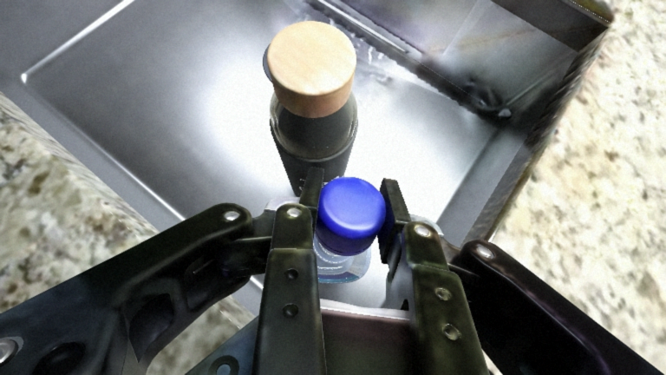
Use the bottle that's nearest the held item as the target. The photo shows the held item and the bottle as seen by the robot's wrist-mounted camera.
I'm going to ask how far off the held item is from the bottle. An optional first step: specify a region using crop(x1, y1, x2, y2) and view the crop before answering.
crop(280, 170, 400, 290)
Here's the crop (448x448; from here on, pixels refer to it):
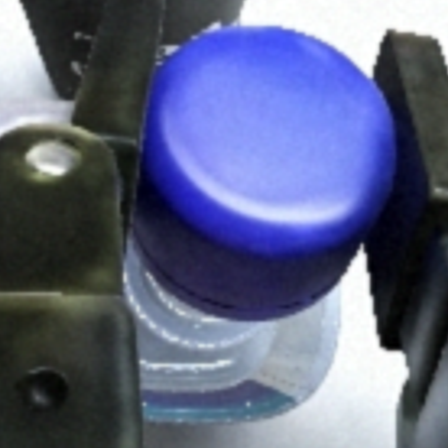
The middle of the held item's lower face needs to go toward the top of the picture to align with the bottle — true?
No
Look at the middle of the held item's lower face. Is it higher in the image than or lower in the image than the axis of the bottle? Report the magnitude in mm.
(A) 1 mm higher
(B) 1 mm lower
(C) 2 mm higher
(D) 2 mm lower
C
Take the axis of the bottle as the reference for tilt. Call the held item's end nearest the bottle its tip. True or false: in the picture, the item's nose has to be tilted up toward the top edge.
True
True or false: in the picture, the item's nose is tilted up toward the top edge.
False
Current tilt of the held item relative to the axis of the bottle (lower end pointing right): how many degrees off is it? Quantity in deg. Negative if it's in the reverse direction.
-4
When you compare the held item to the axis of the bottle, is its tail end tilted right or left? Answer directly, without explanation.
Right
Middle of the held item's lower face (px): (242, 206)
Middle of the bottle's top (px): (212, 249)
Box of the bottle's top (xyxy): [138, 175, 287, 327]
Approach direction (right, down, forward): [-0.05, 0.27, 0.96]
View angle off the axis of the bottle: 6°
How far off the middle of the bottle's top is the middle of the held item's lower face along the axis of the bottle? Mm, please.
Hard to tell from nearly end-on: roughly 33 to 50 mm. A look from the side would help.
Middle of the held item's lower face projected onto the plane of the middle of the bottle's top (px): (221, 235)
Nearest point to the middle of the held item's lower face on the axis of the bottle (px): (231, 224)
